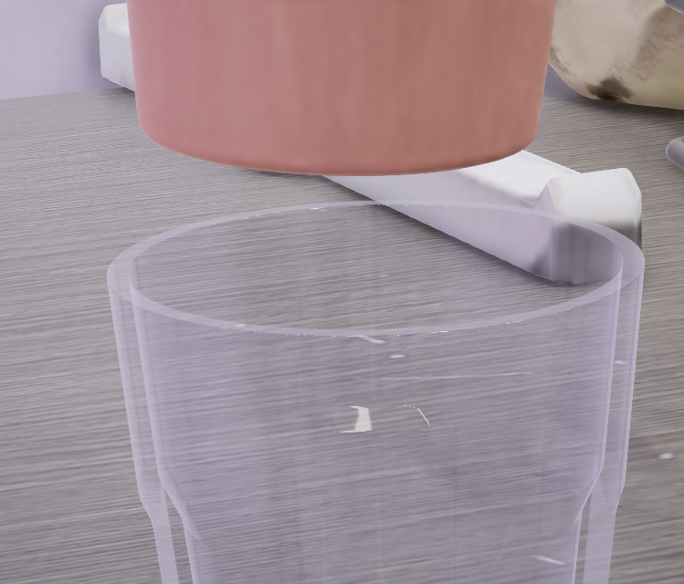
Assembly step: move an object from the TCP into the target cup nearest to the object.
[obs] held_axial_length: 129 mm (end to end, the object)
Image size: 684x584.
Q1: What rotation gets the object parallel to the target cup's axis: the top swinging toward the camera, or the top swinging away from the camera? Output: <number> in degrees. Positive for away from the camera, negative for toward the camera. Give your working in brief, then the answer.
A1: If it were straight, the object would be seen about 78° from end-on
It's seen about 78° from end-on
Its top leans 78 - 78 = 0°
Answer: 0
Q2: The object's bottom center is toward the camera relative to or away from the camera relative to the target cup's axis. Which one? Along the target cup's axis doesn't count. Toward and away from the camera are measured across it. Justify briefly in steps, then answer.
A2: Bottom at [337, 139], target cup at [374, 261]
Gap along the axis ≈ 20.0 mm
Pushed straight in, it lands at [341, 264]
Its miss has a component of 2.1 px toward the camera
Scale that way ≈ 1.61 px/mm
Offset = 2.1 / 1.61 = 1.3 mm
Answer: toward
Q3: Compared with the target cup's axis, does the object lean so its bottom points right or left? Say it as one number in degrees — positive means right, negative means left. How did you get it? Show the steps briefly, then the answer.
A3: Bottom at [337, 139]
10 mm back along its center line: [339, 75]
If it were straight, that would be at [335, 75]
The difference has a component of 3.8 px right
At about 6.55 px/mm, that's 3.8 / 6.55 = 0.6 mm
Its top leans asin(0.6 / 10) = 3° that way, so its bottom points left
Answer: -3
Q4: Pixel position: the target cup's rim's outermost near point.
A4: [378, 329]
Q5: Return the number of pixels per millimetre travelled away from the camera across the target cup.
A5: 1.6
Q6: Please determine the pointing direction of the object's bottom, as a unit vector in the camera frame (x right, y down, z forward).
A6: [-0.02, 0.96, 0.26]
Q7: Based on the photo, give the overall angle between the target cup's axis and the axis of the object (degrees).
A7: 3°
